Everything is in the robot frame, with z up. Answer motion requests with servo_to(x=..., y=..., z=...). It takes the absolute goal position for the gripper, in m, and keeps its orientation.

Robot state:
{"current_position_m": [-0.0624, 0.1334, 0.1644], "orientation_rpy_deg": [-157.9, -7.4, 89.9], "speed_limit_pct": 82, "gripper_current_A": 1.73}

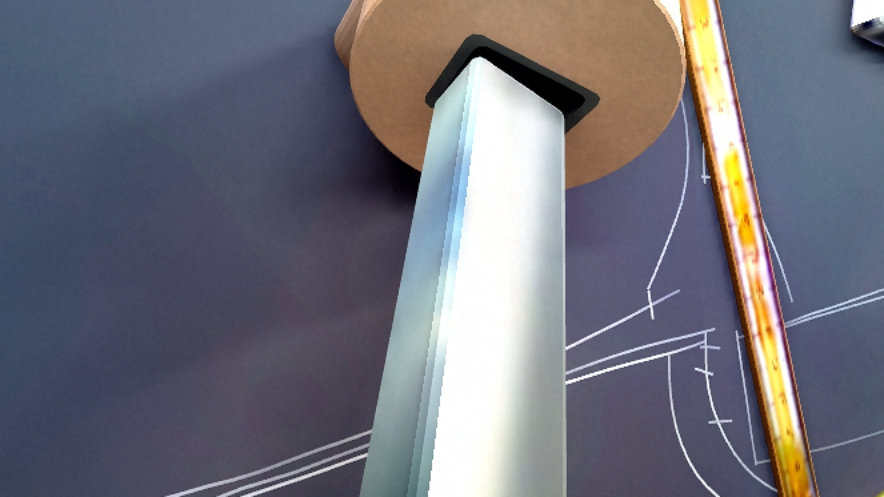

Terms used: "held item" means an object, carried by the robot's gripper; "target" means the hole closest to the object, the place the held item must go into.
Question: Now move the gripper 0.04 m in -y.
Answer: servo_to(x=-0.0624, y=0.0934, z=0.1644)
